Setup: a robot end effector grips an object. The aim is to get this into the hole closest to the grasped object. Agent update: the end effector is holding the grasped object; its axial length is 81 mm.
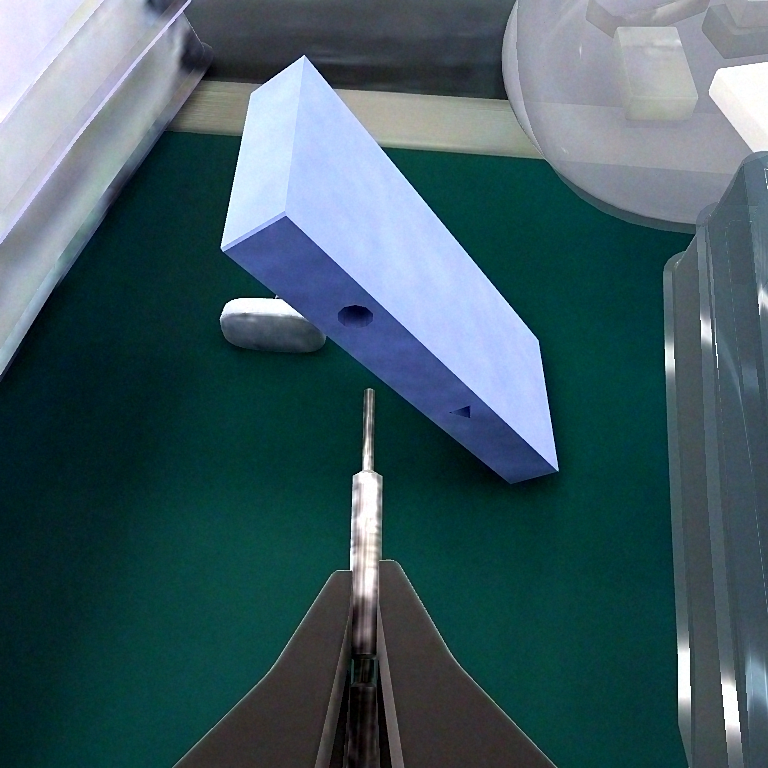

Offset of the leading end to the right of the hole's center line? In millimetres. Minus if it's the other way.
+3.4
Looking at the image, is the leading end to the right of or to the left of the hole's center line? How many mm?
Right, 3.4 mm
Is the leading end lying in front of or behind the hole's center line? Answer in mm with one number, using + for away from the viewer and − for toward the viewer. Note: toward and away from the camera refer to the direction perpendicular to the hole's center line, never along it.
+3.7
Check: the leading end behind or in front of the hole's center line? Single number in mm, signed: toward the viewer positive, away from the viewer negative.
-3.7
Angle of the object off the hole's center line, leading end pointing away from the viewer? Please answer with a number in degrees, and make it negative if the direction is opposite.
-6
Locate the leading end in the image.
(369,389)
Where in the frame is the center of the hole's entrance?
(355,317)
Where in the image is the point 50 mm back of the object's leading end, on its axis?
(364,651)
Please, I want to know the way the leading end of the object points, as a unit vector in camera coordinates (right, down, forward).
[0.01, -0.88, 0.47]
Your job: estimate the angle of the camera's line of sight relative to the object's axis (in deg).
62 deg
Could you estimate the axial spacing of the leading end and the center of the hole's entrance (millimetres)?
15.9 mm
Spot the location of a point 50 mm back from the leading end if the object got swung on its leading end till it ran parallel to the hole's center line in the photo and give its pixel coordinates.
(364,646)
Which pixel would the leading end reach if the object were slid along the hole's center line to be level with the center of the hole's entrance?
(370,328)
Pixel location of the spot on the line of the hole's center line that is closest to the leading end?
(353,378)
